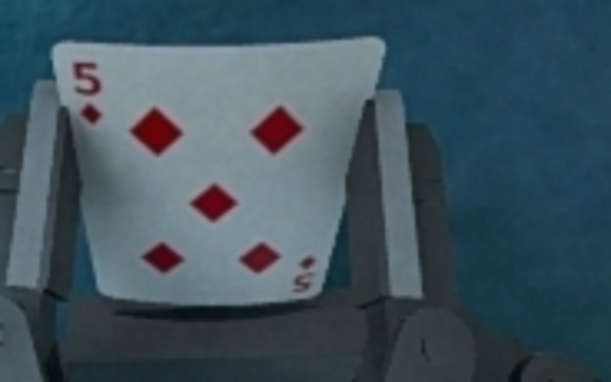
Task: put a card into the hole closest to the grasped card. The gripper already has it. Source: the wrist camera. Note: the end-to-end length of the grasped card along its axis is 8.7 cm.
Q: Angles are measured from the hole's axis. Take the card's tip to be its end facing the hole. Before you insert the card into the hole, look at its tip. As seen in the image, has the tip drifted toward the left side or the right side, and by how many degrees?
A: The left side, 4 degrees

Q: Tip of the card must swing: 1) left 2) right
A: 2

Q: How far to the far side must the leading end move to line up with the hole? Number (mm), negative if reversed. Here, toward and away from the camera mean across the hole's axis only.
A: 2.0

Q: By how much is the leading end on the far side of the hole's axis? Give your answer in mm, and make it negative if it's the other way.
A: -2.0

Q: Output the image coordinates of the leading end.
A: (209, 300)

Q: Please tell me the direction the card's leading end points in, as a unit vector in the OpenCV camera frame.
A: [-0.01, 0.70, 0.71]

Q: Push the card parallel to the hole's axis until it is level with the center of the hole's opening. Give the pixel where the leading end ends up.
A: (212, 322)
